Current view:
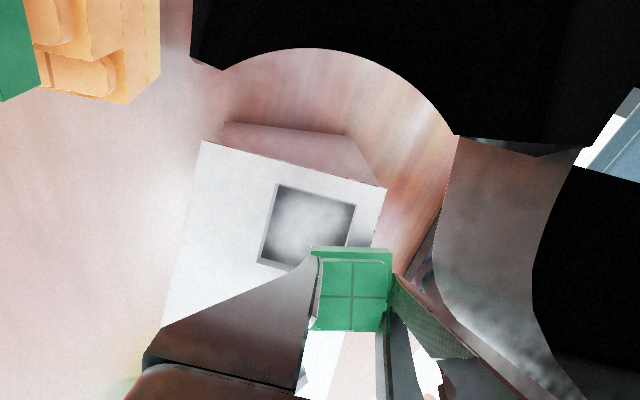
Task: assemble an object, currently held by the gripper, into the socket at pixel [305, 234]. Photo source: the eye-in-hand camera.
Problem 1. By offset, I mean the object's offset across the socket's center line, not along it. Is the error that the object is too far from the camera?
Yes
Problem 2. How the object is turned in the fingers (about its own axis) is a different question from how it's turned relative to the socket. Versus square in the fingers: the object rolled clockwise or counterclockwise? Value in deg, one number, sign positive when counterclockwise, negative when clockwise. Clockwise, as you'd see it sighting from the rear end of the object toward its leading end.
12.4
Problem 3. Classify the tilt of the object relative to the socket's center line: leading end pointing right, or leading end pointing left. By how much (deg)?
left, 3.7°
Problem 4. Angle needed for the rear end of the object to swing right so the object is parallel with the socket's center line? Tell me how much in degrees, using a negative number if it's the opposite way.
-3.7
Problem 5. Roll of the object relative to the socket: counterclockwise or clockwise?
counterclockwise
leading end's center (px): (347, 283)
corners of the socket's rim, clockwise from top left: (275, 182), (357, 204), (335, 285), (255, 262)
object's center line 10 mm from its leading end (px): (350, 292)
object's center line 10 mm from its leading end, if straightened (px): (348, 293)
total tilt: 4.1°
